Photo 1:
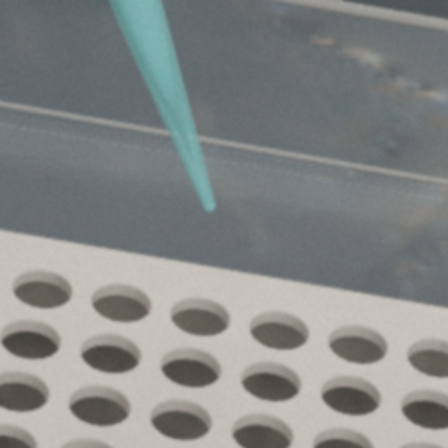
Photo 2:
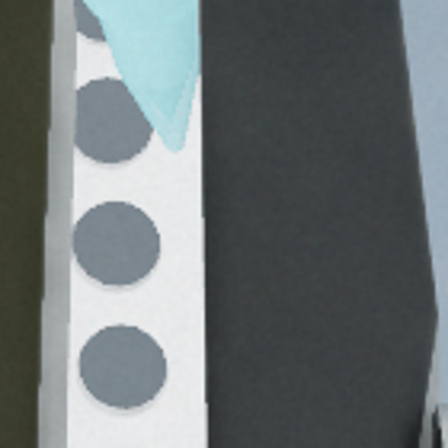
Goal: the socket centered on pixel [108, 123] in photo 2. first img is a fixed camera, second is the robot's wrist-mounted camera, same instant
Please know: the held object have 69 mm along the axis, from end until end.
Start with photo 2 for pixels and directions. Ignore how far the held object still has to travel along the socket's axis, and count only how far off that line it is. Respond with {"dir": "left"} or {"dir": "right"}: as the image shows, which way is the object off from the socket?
{"dir": "right"}
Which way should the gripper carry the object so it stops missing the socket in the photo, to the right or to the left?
It should carry it to the left.
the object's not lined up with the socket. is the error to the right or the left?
to the right
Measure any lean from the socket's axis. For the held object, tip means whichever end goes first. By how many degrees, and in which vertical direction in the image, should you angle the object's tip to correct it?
24° up
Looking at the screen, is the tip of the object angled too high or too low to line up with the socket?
Too low
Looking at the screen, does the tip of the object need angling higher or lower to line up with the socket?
Higher
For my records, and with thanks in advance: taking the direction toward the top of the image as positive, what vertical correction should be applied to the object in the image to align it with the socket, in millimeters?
-1.5 mm
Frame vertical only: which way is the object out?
Toward the top
